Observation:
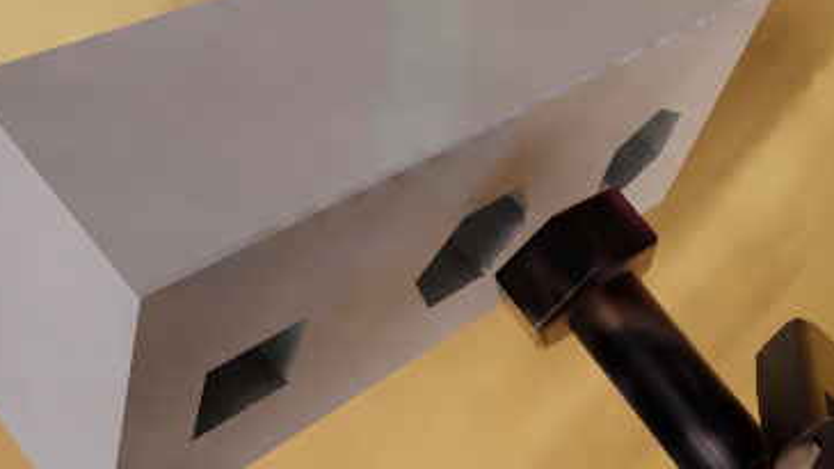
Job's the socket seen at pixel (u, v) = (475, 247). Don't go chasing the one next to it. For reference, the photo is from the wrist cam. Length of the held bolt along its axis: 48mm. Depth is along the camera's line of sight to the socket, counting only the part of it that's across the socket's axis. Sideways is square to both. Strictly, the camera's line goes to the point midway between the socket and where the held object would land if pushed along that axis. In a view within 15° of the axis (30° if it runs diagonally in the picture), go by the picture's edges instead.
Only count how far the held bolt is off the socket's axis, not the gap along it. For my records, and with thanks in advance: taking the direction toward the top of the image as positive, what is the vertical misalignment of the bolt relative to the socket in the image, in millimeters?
+8 mm

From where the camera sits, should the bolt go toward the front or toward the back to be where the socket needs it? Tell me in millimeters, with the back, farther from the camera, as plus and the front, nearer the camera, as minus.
+11 mm

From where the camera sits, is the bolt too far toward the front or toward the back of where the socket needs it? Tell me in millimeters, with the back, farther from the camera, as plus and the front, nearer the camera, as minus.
-11 mm

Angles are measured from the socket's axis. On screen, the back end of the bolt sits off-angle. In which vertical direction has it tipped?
Down

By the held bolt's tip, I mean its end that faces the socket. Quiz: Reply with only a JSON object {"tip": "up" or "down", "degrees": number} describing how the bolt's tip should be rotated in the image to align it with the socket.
{"tip": "down", "degrees": 6.8}
